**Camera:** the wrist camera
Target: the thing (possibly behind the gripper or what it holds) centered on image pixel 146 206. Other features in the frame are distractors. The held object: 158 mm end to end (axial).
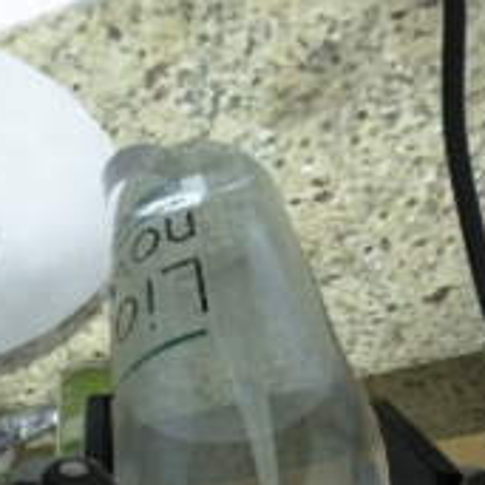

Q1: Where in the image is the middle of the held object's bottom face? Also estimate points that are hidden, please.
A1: (194, 209)
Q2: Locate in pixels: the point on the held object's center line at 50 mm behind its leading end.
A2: (211, 300)
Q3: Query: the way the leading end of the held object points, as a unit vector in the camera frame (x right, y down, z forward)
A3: [0.04, -0.62, 0.78]
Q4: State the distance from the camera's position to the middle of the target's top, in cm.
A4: 28.5 cm
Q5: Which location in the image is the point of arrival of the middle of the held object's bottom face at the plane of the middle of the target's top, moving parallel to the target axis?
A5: (184, 152)
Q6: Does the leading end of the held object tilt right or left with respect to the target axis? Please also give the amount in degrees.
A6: Right, 0.4 deg
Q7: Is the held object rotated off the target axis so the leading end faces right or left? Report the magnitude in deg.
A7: Right, 0.4 deg
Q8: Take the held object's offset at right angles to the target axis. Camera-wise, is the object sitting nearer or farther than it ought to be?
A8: nearer
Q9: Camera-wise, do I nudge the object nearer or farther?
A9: farther
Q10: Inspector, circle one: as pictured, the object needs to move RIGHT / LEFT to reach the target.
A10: Left
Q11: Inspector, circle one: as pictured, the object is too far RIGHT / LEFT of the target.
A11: Right
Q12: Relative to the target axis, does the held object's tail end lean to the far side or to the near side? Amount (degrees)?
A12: Near side, 5.6 deg
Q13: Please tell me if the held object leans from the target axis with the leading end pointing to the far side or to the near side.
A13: Far side
